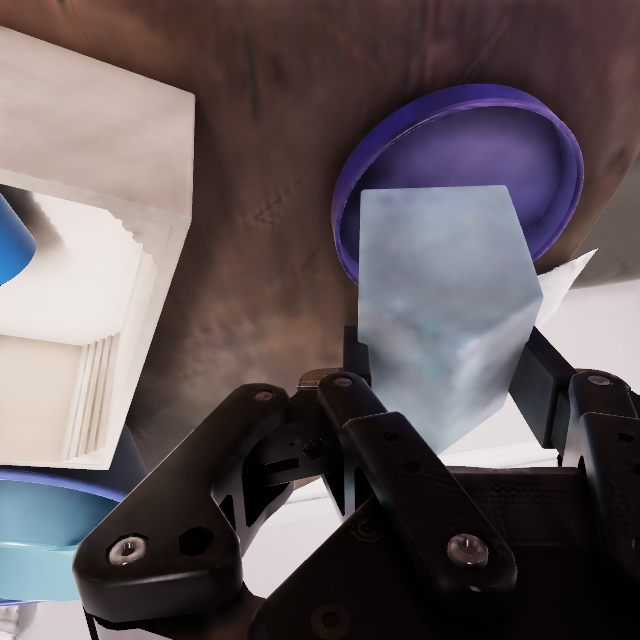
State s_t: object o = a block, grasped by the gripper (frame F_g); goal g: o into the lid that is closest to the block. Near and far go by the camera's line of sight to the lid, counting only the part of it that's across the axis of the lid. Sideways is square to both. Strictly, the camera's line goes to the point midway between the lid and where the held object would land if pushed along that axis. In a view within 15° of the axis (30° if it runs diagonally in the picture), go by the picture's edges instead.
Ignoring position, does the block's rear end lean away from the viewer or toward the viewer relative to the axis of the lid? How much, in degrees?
7° toward

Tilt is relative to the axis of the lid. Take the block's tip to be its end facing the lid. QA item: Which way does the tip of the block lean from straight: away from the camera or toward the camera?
The tip leans 7° away from the camera.

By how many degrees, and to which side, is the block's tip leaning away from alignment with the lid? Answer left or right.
8 degrees, right

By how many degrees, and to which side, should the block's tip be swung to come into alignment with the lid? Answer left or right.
8 degrees, left

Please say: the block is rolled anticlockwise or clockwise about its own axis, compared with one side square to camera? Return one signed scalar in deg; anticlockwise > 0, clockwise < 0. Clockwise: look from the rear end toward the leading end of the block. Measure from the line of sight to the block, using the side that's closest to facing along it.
-13

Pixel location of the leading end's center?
(425, 244)

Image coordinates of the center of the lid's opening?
(457, 222)

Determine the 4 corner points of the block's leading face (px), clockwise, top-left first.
(360, 187), (506, 183), (479, 293), (358, 294)

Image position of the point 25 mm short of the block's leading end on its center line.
(433, 291)

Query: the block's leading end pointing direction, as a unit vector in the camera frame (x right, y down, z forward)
[0.03, -0.73, 0.68]

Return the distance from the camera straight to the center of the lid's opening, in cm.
20.5 cm

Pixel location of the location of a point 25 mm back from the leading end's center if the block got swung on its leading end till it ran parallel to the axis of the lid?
(445, 293)

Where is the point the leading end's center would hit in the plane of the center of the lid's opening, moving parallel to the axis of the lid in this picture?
(420, 232)
